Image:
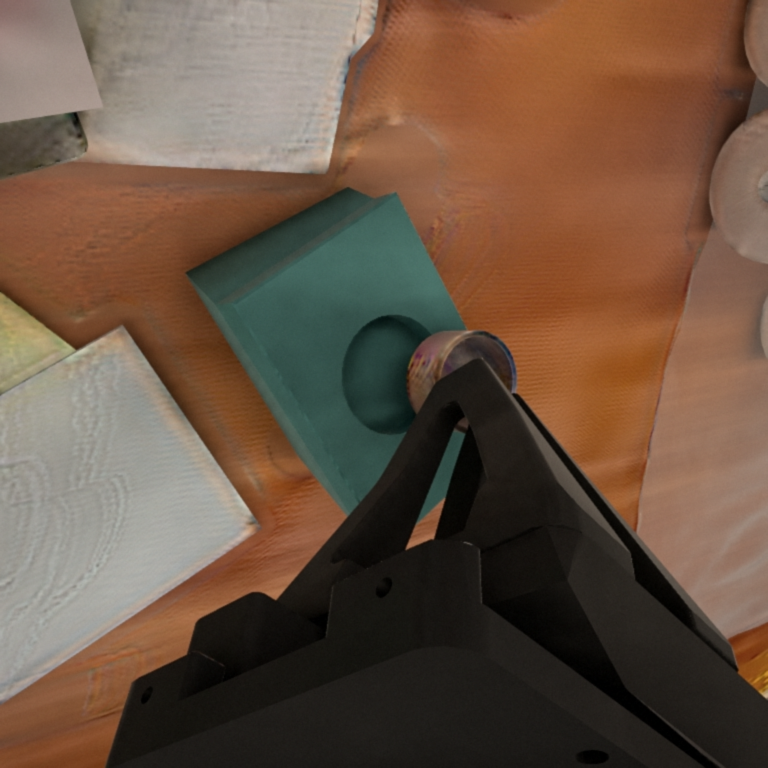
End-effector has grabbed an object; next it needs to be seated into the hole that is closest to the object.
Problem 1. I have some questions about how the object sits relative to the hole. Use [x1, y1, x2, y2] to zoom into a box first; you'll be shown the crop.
[230, 260, 510, 540]
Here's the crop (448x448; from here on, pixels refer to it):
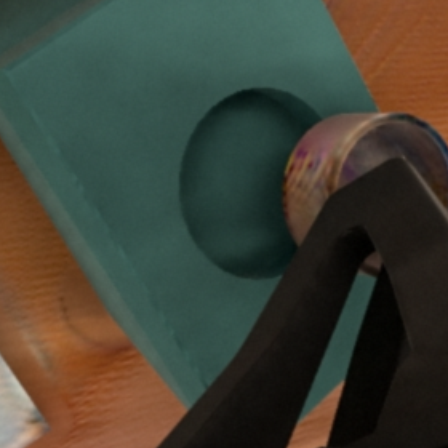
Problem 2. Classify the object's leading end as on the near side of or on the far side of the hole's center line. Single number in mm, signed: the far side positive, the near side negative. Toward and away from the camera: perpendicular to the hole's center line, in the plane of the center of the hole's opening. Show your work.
Leading end at [348, 192], hole at [263, 183]
Gap along the axis ≈ 5.5 mm
Pushed straight in, it lands at [329, 191]
Its miss has a component of 66.6 px to the far side
Scale that way ≈ 4.89 px/mm
Offset = 66.6 / 4.89 = 13.6 mm
=> 13.6
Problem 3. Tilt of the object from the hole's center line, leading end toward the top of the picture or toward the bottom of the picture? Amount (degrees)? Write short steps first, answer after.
Leading end at [348, 192]
10 mm back along its center line: [385, 195]
If it were straight, that would be at [385, 195]
The difference has a component of 0.2 px toward the top of the picture
At about 6.2 px/mm, that's 0.2 / 6.2 = 0.0 mm
Its tail end leans asin(0.0 / 10) = 0° that way
=> 0 degrees
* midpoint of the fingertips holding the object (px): [397, 207]
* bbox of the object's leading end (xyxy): [282, 113, 410, 271]
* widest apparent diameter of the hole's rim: 193 px
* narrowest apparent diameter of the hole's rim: 162 px
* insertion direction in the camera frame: [-0.52, -0.05, 0.85]
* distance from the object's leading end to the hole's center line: 13.6 mm
